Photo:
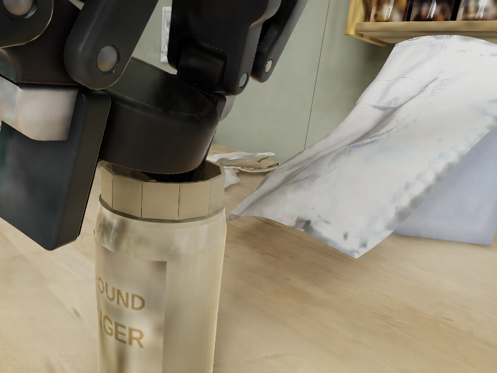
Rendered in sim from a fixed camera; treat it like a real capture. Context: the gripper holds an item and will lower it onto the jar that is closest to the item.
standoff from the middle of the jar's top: 15.6 mm
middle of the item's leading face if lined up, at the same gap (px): (168, 122)
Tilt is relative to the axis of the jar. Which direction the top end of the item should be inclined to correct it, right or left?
It should be inclined to the left.
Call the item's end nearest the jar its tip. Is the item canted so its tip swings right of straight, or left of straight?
Left
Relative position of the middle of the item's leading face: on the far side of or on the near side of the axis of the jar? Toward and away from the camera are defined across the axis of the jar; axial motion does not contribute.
near side
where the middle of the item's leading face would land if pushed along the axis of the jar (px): (122, 180)
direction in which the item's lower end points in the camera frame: [-0.42, 0.83, 0.37]
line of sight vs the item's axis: 69°
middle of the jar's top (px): (166, 166)
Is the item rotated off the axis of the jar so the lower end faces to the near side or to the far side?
far side
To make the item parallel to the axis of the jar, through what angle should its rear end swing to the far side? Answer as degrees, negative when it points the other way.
12
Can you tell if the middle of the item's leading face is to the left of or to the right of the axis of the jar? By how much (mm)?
13.7 mm left
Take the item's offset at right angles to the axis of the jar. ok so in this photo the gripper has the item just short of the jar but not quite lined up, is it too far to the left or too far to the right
too far to the left
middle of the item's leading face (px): (122, 128)
